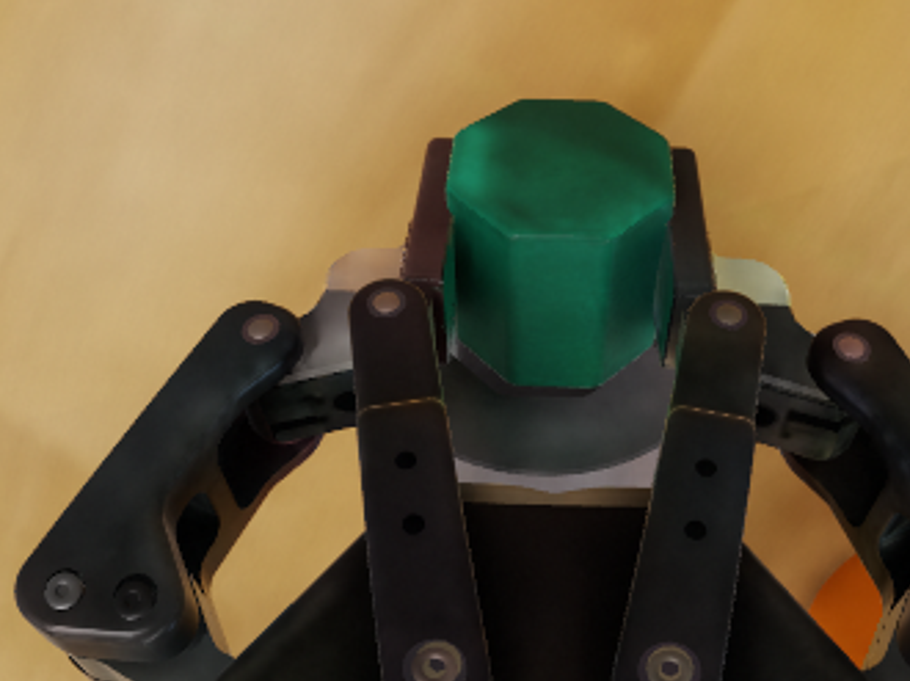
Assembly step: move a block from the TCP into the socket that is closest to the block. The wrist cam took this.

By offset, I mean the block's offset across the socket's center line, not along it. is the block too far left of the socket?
no

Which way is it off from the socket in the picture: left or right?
Right

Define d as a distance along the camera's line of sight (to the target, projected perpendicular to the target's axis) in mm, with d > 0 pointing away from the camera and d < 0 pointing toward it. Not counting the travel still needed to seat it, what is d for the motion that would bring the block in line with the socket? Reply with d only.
2

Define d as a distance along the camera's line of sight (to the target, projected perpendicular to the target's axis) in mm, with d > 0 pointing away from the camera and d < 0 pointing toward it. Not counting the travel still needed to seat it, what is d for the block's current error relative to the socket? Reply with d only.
-2
